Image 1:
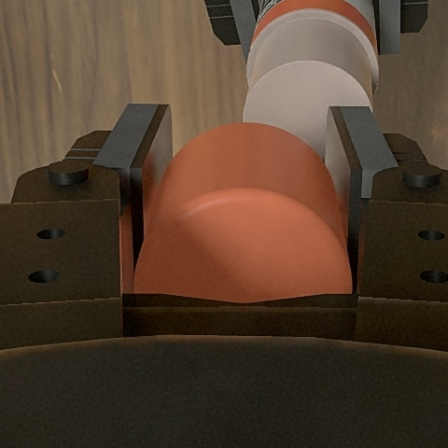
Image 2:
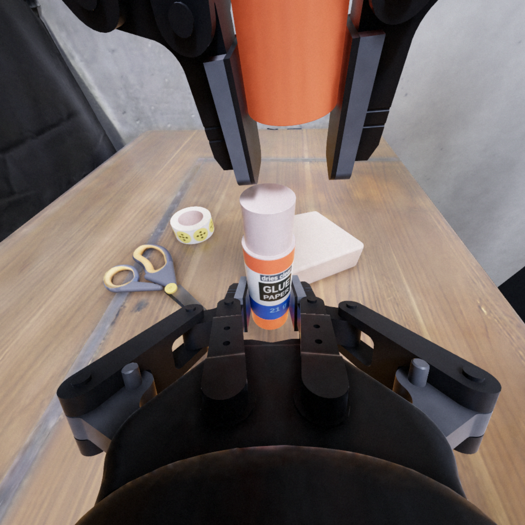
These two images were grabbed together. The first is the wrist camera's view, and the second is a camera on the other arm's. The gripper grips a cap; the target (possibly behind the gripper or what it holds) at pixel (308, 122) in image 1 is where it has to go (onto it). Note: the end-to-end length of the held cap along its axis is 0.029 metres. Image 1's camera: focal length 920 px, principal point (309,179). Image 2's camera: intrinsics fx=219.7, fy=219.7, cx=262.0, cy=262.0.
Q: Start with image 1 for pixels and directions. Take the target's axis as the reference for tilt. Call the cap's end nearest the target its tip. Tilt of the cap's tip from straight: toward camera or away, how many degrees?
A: Away, 9°
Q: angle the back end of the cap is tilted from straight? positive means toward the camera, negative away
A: +9°
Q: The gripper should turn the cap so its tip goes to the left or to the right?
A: So the tip goes to the right.
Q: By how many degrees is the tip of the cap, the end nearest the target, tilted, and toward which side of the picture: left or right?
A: 3° to the left
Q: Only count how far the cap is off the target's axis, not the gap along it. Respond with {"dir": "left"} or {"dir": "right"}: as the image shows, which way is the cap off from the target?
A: {"dir": "left"}
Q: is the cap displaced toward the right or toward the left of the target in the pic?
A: toward the left
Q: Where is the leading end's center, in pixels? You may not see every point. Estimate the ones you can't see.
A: (247,208)
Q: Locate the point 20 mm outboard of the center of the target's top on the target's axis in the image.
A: (303,173)
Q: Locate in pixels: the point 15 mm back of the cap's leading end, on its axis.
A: (245,248)
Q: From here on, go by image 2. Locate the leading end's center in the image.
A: (291,104)
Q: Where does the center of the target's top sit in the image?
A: (267,197)
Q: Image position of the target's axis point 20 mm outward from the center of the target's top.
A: (266,146)
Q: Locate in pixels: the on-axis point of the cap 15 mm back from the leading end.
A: (290,36)
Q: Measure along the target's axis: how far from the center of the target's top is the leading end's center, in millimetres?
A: 32.4 mm
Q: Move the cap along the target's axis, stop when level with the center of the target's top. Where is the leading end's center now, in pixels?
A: (286,197)
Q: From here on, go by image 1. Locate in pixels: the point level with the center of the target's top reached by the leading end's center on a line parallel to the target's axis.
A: (264,120)
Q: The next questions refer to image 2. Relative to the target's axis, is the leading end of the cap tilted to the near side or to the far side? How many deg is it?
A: Far side, 8°
